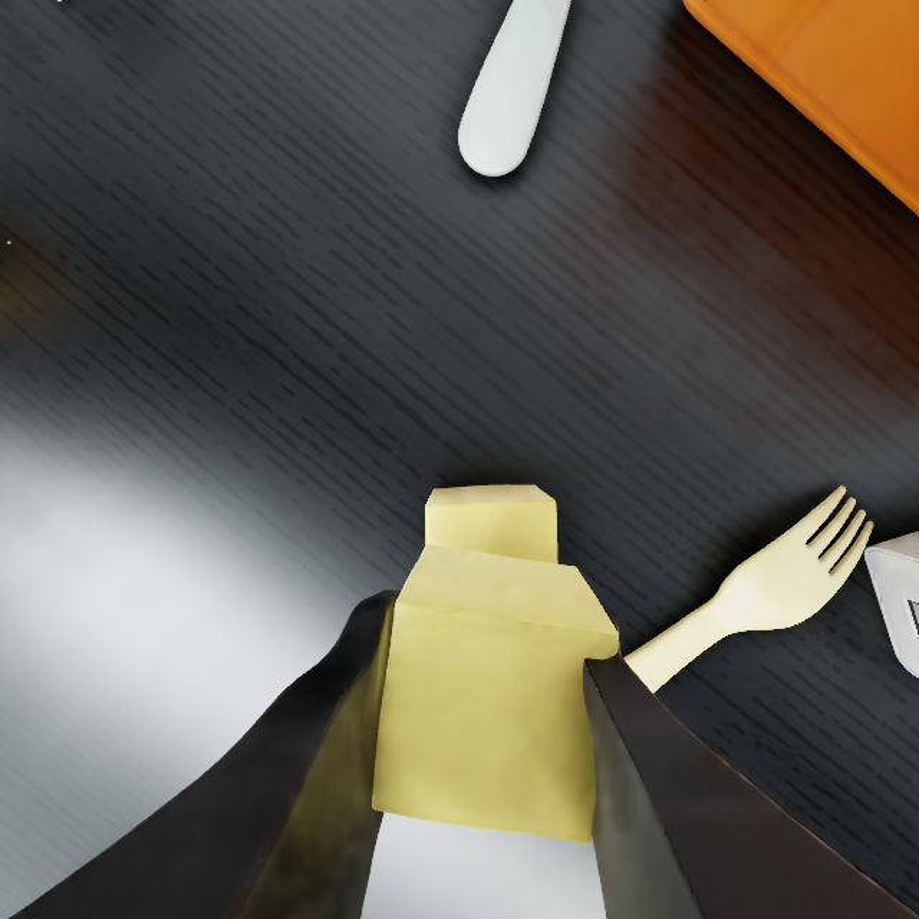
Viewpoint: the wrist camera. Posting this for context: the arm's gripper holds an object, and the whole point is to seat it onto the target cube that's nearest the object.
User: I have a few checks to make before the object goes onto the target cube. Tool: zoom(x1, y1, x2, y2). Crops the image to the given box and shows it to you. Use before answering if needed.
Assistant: zoom(280, 370, 660, 750)
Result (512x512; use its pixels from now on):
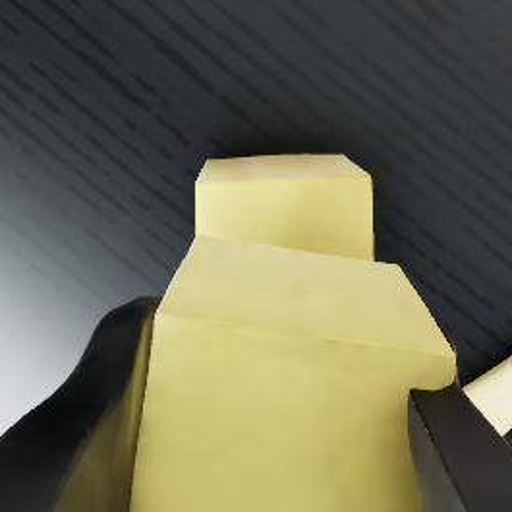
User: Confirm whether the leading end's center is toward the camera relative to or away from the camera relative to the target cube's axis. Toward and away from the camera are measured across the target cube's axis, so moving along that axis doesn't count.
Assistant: away
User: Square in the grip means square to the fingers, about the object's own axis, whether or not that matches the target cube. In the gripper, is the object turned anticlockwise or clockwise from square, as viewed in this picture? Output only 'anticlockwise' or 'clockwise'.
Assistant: clockwise
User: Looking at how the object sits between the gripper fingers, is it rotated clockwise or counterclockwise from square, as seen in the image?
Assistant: Clockwise
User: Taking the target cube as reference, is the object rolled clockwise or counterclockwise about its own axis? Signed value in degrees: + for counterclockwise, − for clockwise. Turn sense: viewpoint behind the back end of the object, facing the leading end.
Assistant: -9.6
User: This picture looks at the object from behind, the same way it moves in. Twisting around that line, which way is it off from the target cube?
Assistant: Clockwise.
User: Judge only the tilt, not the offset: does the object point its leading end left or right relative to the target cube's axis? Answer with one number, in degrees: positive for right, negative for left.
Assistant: 1.3
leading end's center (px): (285, 346)
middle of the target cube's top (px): (285, 265)
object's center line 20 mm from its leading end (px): (287, 411)
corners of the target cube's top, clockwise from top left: (192, 179), (373, 175), (376, 351), (199, 354)
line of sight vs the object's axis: 24.0 degrees
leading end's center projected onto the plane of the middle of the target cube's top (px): (283, 308)
